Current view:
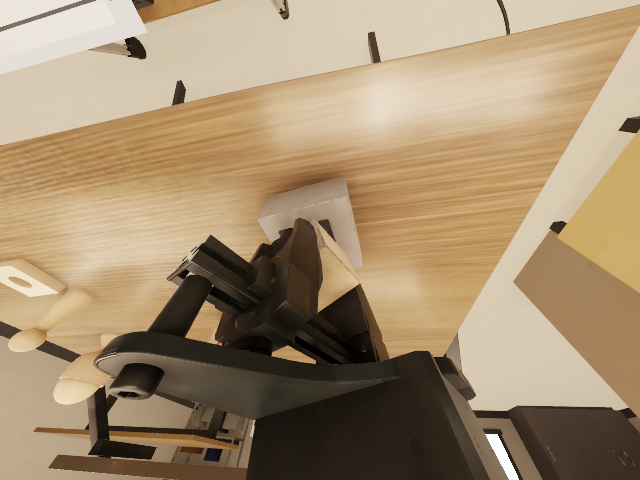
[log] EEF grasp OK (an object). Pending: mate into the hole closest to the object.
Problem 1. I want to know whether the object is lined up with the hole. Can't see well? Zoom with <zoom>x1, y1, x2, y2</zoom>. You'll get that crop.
<zoom>230, 160, 360, 290</zoom>
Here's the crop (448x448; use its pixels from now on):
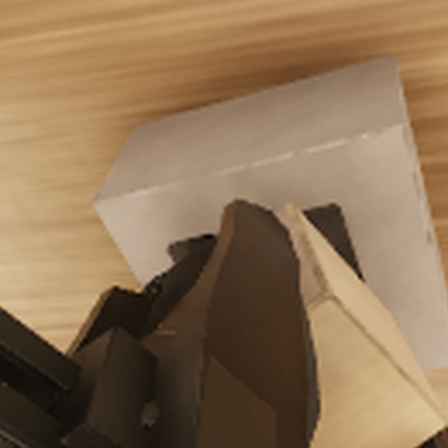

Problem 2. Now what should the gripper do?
Tilt the object's rear end 12° left and 12° away from the camera, pivoting on its leading end. Roll it 20° clockwise, as seen from its rear end. Then push it straight in.

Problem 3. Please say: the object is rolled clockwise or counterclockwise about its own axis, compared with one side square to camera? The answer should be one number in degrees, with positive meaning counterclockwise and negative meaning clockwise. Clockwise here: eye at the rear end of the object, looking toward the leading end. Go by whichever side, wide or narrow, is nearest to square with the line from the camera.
+26
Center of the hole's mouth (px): x=277, y=295
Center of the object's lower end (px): x=277, y=313
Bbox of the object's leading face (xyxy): [151, 199, 393, 409]
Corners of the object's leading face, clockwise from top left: x=151, y=311, x=290, y=199, x=393, y=316, x=267, y=409
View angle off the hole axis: 41°
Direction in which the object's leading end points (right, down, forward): [-0.19, -0.48, 0.86]
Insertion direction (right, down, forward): [0.05, -0.63, 0.78]
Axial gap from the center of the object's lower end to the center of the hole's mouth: 0.45 cm
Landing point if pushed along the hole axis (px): x=279, y=297
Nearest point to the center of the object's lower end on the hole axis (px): x=275, y=312
